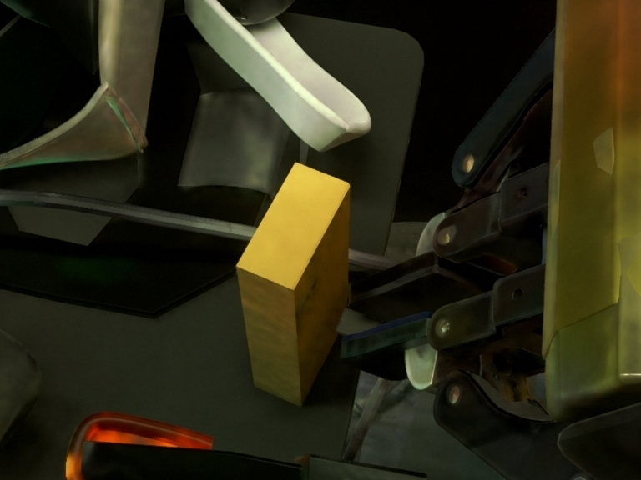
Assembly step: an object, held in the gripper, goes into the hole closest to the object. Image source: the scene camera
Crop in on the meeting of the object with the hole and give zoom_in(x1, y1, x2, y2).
zoom_in(290, 270, 390, 370)
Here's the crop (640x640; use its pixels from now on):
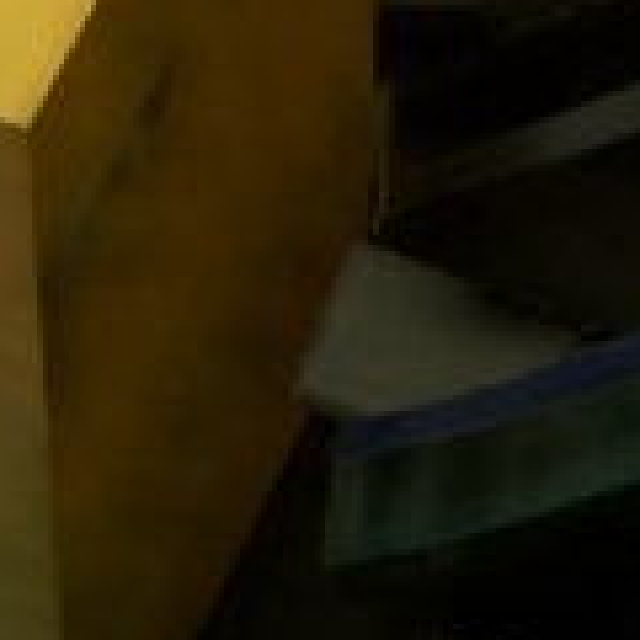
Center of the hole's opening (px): [124, 160]
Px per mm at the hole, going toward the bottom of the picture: 23.1
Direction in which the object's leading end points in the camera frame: [-0.94, -0.35, 0.07]
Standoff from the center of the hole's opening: 9 mm
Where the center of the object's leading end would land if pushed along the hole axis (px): [132, 240]
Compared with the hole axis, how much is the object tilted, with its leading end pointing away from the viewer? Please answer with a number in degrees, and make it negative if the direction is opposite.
-8
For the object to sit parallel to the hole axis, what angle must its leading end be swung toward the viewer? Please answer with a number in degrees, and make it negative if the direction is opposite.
-8
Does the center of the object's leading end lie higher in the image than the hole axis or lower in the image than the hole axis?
Lower
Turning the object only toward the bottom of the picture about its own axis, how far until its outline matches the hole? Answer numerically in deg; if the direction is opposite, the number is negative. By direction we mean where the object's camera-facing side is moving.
-4
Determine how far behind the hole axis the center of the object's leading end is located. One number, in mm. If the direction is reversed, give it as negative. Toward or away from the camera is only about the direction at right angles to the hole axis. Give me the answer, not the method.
8
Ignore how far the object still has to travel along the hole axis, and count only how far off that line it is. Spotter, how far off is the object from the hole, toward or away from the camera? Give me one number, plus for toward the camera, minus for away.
-8 mm
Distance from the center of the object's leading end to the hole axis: 9 mm
